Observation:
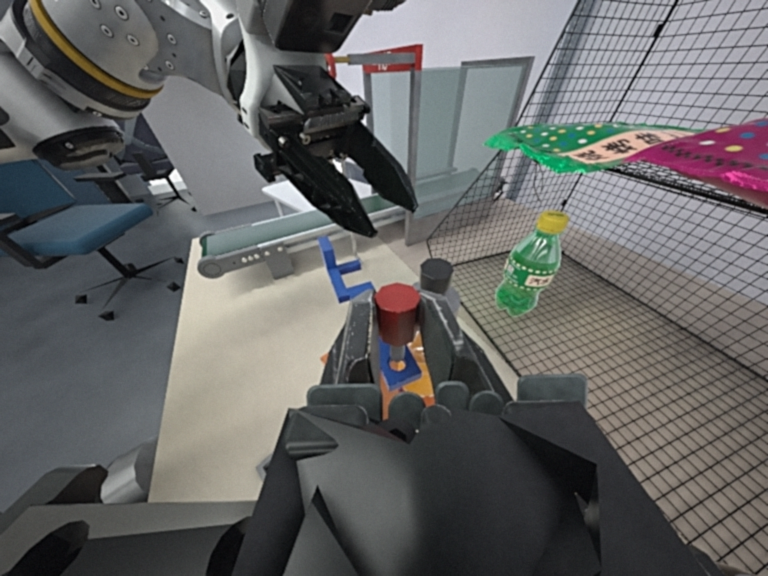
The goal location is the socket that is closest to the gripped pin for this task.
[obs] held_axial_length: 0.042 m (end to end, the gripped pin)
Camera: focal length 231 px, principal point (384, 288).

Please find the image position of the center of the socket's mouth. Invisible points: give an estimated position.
(397, 361)
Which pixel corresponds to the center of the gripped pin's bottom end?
(397, 359)
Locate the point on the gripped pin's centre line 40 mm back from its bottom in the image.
(397, 299)
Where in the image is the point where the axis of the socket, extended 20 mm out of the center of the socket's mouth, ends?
(397, 339)
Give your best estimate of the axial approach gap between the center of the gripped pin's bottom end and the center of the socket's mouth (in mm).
2.5 mm
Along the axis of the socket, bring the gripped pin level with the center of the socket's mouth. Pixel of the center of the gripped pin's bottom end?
(397, 362)
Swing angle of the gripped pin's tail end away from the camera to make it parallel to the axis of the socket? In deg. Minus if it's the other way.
-5
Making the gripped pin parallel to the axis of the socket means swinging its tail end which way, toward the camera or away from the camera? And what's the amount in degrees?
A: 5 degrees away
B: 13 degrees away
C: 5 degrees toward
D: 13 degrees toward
C
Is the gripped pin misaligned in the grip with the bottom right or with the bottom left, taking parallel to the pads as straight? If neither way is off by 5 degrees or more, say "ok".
ok
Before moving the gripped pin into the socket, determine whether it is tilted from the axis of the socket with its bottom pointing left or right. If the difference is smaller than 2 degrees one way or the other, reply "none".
none
